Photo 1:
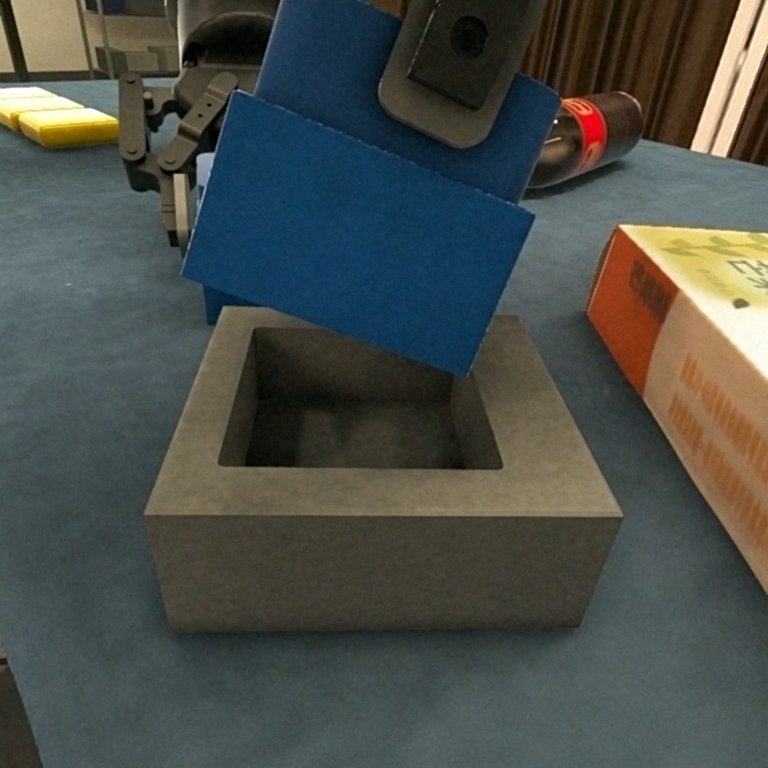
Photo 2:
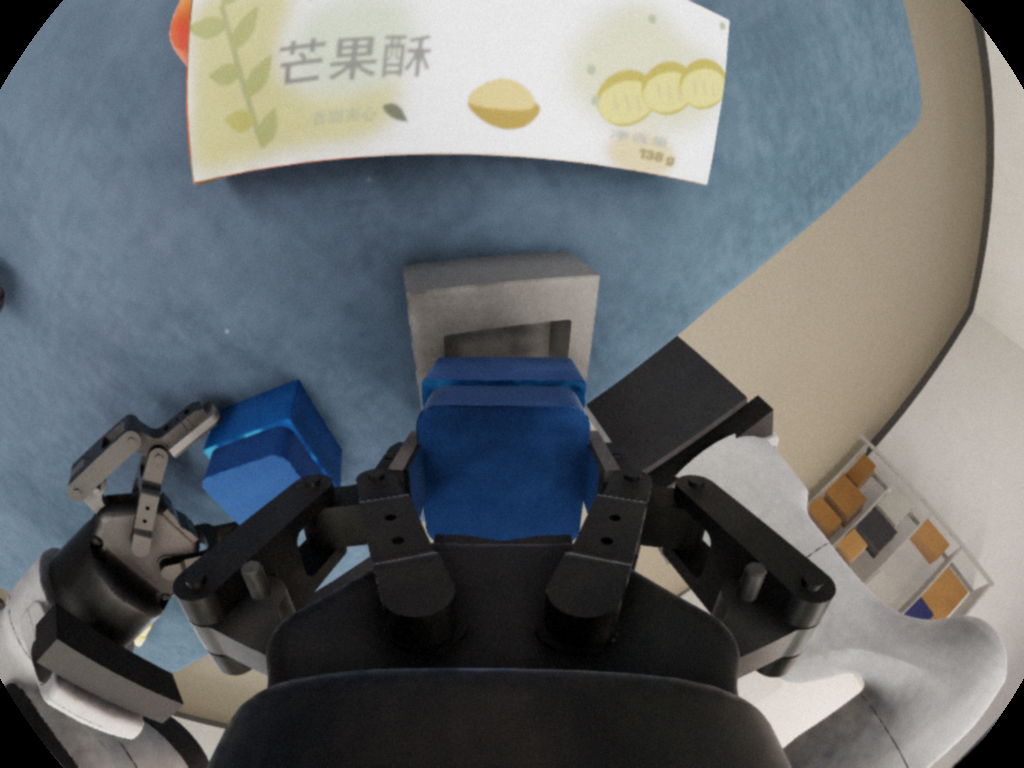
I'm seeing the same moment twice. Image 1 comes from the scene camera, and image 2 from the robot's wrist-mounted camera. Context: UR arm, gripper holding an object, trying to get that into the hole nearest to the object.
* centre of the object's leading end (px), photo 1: (332, 302)
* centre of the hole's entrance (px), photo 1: (360, 387)
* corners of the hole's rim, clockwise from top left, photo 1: (254, 326), (460, 332), (505, 470), (215, 466)
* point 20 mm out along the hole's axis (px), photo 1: (363, 321)
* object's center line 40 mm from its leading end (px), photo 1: (387, 148)
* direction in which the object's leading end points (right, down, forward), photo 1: [-0.36, 0.89, 0.27]
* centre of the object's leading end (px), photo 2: (504, 421)
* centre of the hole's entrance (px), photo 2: (509, 381)
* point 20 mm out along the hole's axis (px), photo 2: (520, 404)
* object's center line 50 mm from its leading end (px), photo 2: (503, 471)
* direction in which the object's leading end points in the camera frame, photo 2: [-0.01, -0.29, 0.96]
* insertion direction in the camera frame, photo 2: [-0.28, -0.56, 0.78]
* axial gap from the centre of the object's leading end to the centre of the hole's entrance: 20.8 mm
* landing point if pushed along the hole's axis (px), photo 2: (493, 396)
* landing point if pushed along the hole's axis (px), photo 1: (331, 369)
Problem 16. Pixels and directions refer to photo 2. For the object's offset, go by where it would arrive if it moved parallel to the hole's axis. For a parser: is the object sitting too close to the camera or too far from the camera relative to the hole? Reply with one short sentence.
It is too far from the camera.
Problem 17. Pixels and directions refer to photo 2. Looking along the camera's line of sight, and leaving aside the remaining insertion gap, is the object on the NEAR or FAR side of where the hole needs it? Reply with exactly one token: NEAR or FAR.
FAR
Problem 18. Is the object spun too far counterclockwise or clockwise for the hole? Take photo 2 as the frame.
Clockwise
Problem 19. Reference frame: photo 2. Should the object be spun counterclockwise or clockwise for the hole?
Counterclockwise
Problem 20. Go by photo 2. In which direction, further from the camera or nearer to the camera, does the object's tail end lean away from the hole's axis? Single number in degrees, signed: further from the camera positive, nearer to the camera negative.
-23
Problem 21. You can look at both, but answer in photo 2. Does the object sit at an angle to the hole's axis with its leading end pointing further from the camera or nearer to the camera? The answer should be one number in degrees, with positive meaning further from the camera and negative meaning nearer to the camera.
+23
